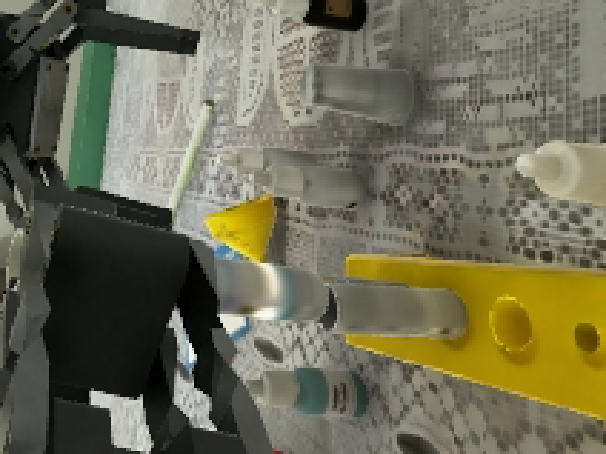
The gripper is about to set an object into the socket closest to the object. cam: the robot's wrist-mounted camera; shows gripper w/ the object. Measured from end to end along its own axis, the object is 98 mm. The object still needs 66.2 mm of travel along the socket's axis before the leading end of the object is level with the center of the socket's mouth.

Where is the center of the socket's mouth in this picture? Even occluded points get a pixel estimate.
(509, 323)
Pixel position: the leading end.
(317, 296)
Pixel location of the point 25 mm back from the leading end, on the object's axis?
(249, 288)
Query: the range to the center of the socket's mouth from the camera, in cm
27.1 cm
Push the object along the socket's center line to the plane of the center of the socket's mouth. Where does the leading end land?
(501, 314)
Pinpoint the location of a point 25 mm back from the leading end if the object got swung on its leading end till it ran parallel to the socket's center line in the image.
(242, 289)
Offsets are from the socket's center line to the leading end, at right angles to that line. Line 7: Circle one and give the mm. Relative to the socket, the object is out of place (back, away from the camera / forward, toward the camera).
Back, away from the camera, 3 mm
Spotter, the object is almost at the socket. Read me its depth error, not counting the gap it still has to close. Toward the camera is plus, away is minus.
-3 mm
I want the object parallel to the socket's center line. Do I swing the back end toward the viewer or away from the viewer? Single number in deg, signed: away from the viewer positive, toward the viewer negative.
9
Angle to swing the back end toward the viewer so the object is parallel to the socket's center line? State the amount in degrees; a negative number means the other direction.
-9
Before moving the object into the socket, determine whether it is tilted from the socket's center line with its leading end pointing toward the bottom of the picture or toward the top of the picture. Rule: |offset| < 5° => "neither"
neither
